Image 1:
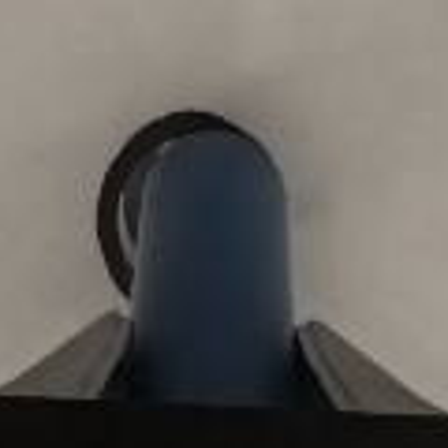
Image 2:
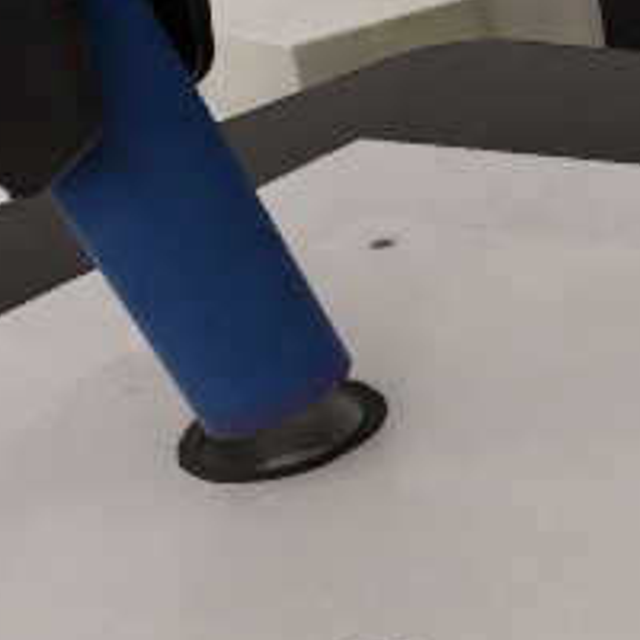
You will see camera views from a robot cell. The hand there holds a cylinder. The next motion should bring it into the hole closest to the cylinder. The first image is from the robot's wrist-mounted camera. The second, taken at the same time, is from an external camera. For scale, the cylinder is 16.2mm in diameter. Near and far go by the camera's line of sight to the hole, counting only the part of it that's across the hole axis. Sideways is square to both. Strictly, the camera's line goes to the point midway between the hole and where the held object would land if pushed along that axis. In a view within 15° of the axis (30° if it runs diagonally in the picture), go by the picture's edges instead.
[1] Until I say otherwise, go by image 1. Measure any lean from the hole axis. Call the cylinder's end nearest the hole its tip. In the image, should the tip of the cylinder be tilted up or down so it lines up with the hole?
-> down

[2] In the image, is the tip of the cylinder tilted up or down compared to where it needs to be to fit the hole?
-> up

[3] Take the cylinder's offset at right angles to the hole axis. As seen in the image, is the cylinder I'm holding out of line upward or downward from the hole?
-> upward

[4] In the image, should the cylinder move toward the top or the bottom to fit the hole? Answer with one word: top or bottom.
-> bottom
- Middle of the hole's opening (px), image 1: (192, 219)
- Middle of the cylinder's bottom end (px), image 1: (214, 202)
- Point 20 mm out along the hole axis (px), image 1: (187, 271)
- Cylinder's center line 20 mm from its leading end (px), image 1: (212, 310)
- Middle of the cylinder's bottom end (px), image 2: (282, 398)
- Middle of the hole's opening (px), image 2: (282, 427)
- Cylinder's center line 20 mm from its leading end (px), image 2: (175, 223)
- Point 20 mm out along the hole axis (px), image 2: (224, 255)
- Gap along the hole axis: 5 mm
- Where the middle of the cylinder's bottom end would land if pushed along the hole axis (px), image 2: (296, 440)
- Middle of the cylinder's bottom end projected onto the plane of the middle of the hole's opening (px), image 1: (215, 190)

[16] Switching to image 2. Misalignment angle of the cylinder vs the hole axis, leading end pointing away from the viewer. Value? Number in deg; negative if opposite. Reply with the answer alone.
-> -9

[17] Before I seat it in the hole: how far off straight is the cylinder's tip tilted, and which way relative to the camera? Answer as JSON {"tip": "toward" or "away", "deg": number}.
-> {"tip": "toward", "deg": 9}
